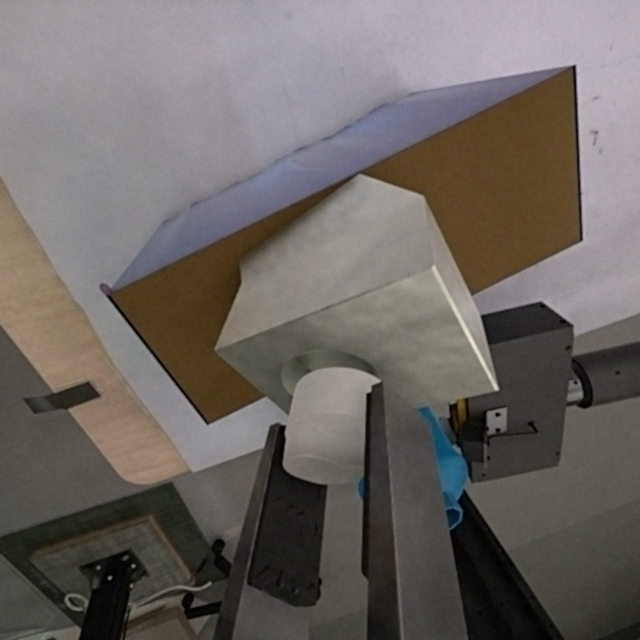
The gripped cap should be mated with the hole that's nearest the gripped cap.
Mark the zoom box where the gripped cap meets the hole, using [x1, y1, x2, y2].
[240, 280, 460, 500]
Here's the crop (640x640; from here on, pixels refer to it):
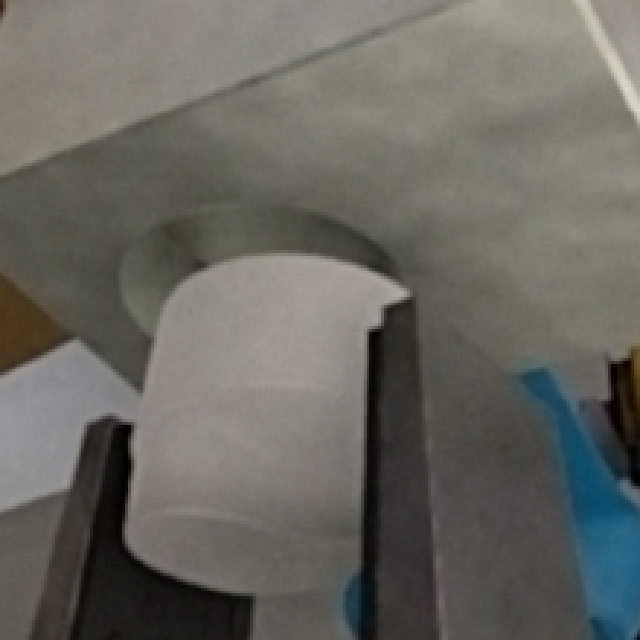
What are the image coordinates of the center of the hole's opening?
[264, 299]
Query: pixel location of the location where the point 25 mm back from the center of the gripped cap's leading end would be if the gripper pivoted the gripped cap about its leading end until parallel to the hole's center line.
[278, 561]
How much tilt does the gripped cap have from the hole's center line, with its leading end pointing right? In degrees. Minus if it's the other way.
-0.1
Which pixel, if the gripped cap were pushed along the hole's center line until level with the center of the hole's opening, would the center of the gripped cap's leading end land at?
[303, 289]
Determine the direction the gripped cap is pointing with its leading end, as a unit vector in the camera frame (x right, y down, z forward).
[0.12, -0.69, 0.71]
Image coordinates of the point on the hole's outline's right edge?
[410, 316]
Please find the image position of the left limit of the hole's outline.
[119, 282]
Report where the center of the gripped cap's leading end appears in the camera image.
[298, 343]
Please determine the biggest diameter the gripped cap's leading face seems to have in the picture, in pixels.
282 px
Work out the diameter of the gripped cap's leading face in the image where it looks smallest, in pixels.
162 px
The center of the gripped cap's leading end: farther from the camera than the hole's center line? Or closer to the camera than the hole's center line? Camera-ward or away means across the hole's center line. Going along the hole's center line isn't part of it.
closer
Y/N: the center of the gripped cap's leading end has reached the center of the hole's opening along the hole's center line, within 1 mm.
no
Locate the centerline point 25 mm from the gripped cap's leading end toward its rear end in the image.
[278, 560]
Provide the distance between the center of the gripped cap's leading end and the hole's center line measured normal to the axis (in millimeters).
5.3 mm
